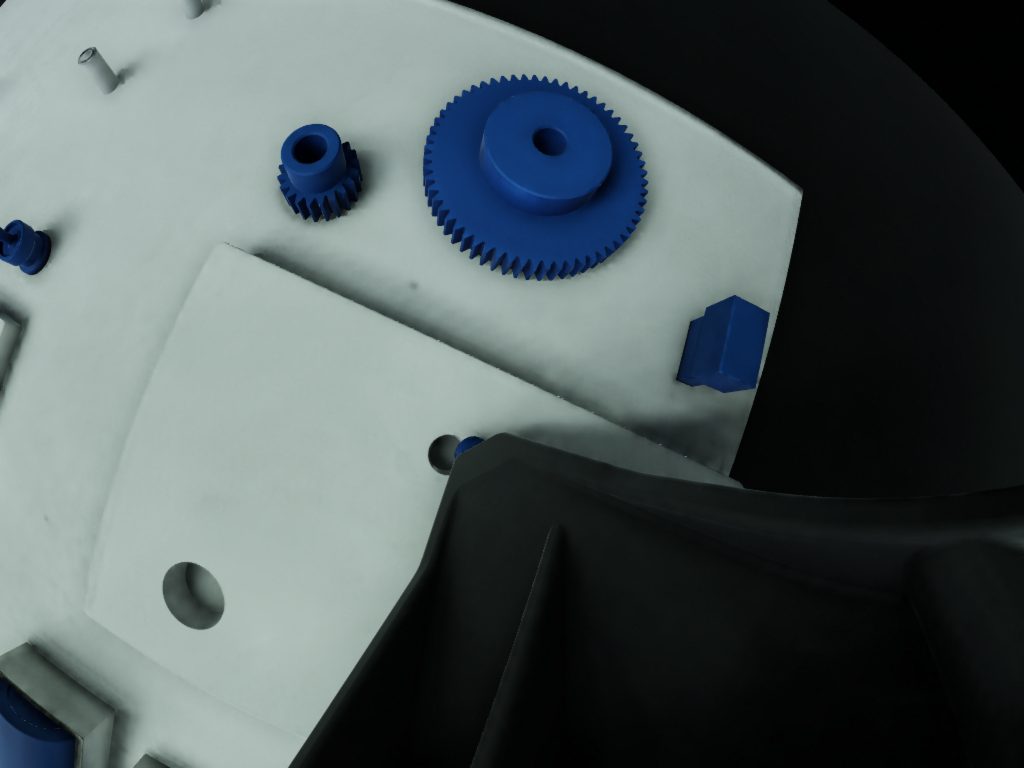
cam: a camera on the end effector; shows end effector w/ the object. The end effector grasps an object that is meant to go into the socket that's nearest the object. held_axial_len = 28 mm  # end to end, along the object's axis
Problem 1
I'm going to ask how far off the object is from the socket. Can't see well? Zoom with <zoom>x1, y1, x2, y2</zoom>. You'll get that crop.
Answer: <zoom>390, 400, 550, 560</zoom>
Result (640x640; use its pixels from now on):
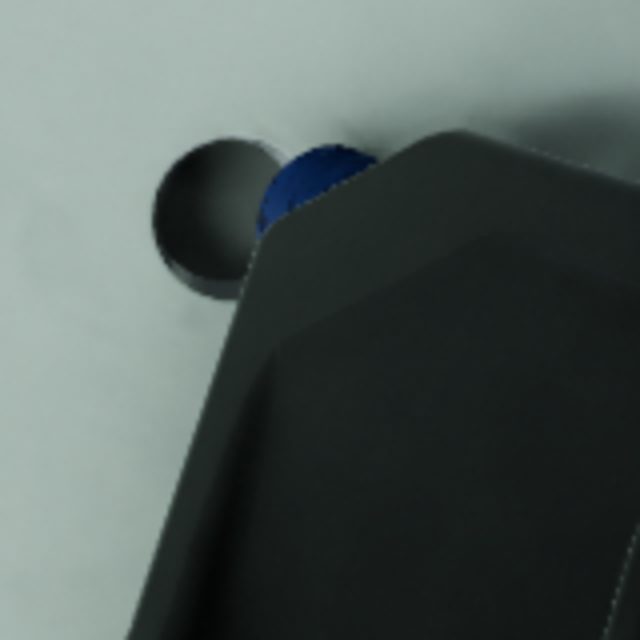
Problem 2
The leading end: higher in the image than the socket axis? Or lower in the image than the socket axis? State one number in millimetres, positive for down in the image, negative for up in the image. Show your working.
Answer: Leading end at (320, 214), socket at (235, 219)
Gap along the axis ≈ 2.3 mm
Pushed straight in, it lands at (316, 212)
Its miss has a component of 6.6 px up in the image
Scale that way ≈ 17.92 px/mm
Offset = 6.6 / 17.92 = 0.4 mm
Answer: -0.4
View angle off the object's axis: 30°
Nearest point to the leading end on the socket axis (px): (237, 221)
